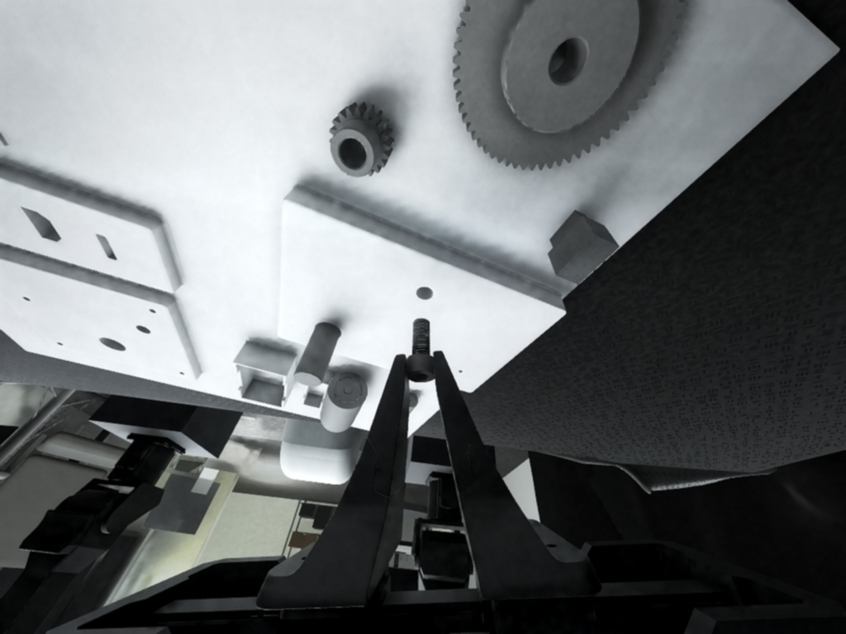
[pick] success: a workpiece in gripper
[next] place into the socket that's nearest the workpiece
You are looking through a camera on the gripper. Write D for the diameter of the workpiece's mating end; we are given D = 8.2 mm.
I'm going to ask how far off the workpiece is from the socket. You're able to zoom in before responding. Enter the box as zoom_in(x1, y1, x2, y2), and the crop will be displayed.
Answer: zoom_in(360, 270, 500, 410)
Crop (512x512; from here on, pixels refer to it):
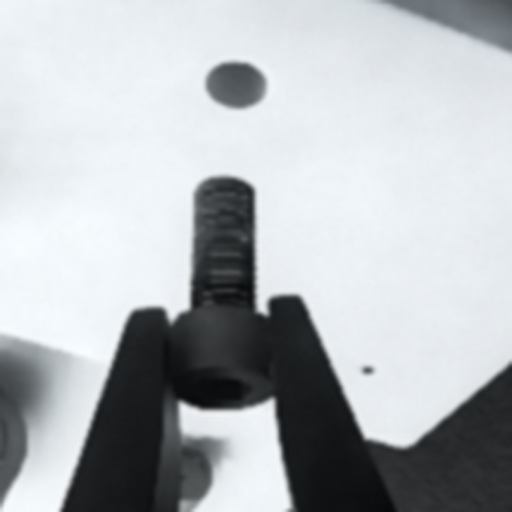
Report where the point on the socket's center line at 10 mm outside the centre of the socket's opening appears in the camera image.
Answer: (231, 133)
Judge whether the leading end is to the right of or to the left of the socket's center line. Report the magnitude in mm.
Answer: 0 mm
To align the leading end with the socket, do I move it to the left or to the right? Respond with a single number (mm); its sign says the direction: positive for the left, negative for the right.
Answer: 0
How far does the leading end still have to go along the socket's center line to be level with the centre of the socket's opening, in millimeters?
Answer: 21 mm
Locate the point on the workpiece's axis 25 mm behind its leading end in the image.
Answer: (222, 364)
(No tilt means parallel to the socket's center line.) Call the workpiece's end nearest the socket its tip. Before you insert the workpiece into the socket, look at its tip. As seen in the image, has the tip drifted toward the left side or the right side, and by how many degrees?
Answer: The left side, 5 degrees
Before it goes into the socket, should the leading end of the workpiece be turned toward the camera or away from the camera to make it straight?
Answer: away
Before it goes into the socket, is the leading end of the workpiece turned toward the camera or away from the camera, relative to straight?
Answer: toward
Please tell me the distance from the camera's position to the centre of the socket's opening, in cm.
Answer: 15.0 cm
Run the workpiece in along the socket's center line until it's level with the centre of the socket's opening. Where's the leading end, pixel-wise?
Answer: (237, 85)
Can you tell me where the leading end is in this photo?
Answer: (224, 191)
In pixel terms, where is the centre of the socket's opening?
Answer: (236, 85)
